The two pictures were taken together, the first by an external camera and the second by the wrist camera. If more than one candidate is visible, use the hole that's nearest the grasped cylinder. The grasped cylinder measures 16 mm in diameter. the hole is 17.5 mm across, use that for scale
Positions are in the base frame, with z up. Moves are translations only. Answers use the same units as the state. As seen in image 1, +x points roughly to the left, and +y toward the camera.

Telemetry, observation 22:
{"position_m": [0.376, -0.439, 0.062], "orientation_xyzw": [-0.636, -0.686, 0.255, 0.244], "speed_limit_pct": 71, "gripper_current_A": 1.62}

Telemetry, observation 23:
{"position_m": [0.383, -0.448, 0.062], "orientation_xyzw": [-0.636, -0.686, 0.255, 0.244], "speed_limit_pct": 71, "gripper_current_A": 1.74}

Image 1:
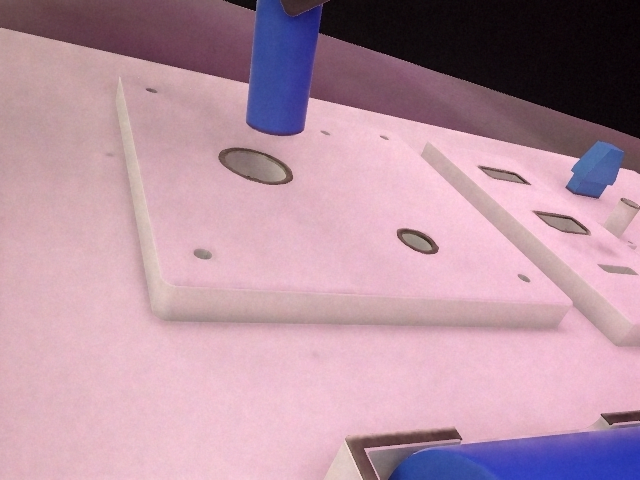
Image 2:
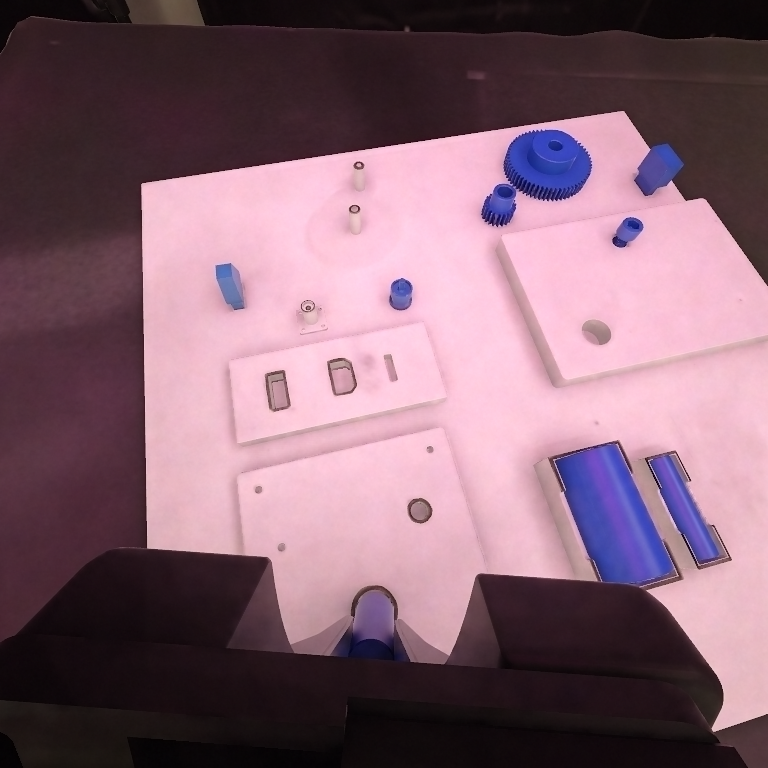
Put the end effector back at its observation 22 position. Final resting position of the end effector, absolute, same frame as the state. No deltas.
[0.376, -0.439, 0.062]
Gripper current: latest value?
1.74 A
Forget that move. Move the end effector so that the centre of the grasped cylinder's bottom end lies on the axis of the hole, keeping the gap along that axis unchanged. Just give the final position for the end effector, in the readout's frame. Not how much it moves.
[0.385, -0.448, 0.062]
